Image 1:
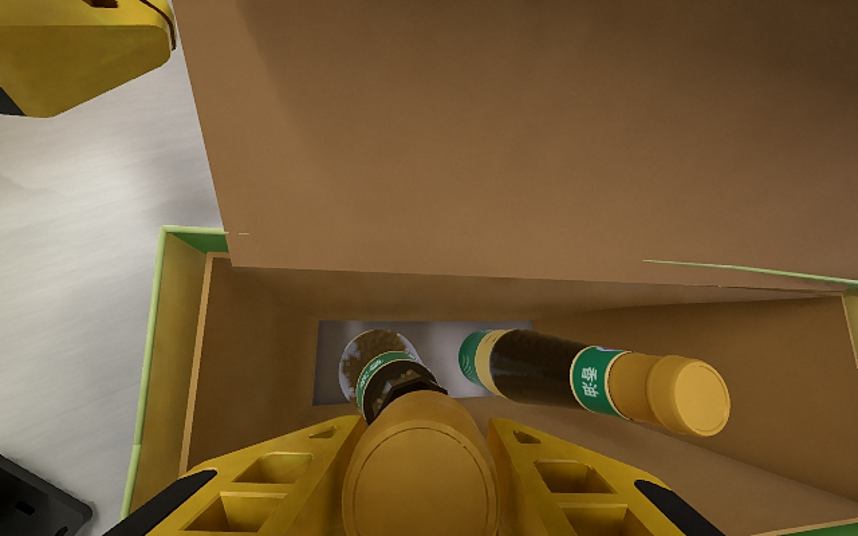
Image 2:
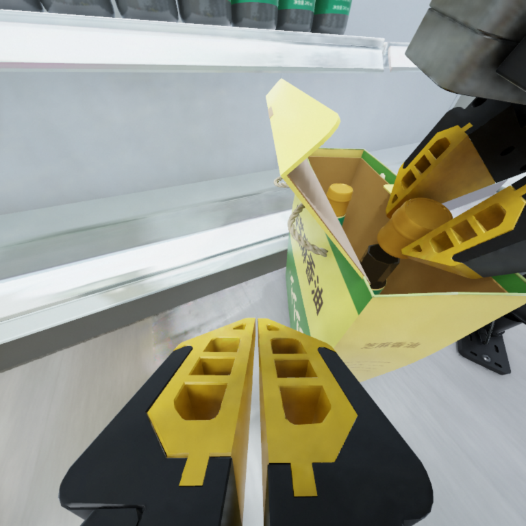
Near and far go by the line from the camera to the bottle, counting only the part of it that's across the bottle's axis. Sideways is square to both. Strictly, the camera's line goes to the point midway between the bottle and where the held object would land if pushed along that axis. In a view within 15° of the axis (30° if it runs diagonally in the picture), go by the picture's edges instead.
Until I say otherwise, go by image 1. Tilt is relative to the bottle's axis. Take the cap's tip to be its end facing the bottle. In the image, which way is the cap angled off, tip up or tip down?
Tip down

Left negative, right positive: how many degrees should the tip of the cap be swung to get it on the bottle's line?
-14°

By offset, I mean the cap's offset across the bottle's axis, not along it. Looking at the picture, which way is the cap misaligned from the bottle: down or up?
Down

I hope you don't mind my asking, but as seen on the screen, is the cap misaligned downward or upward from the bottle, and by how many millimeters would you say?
Downward, 4.9 mm

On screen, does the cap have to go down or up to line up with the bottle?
Up
